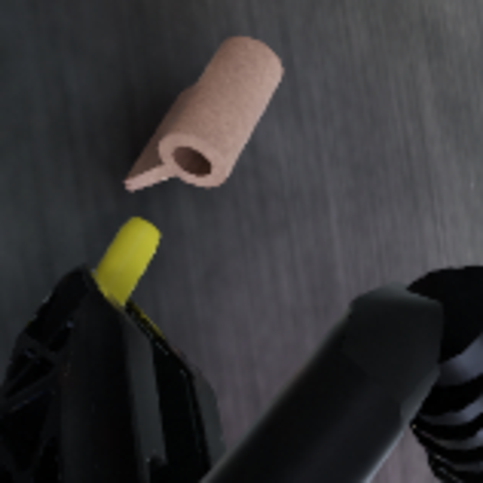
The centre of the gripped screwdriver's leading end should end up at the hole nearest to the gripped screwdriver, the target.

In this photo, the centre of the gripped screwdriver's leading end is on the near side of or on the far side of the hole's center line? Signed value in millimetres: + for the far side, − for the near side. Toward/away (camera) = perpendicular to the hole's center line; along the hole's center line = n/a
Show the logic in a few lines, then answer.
Leading end at [145, 227], hole at [192, 161]
Gap along the axis ≈ 21.1 mm
Pushed straight in, it lands at [190, 152]
Its miss has a component of 6.8 px to the near side
Scale that way ≈ 2.58 px/mm
Offset = 6.8 / 2.58 = 2.6 mm
Answer: -2.6
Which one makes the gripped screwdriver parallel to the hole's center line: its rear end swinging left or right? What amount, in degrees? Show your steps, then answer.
Leading end at [145, 227]
10 mm back along its center line: [121, 268]
If it were straight, that would be at [122, 265]
The difference has a component of 0.1 px left
At about 5.07 px/mm, that's 0.1 / 5.07 = 0.0 mm
Its rear end leans asin(0.0 / 10) = 0° that way
Answer: 0°
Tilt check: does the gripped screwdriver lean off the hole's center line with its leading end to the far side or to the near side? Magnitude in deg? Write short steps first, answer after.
If it were straight, the gripped screwdriver would be seen about 62° from end-on
It's seen about 72° from end-on
Its rear end leans 72 - 62 = 10° to the far side, so its leading end points to the near side
Answer: Near side, 10°
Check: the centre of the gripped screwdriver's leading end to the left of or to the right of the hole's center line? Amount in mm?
Left, 1.4 mm
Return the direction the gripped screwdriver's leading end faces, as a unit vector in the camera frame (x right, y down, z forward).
[0.47, -0.80, 0.38]
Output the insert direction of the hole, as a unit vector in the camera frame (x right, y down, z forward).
[0.42, -0.73, 0.55]
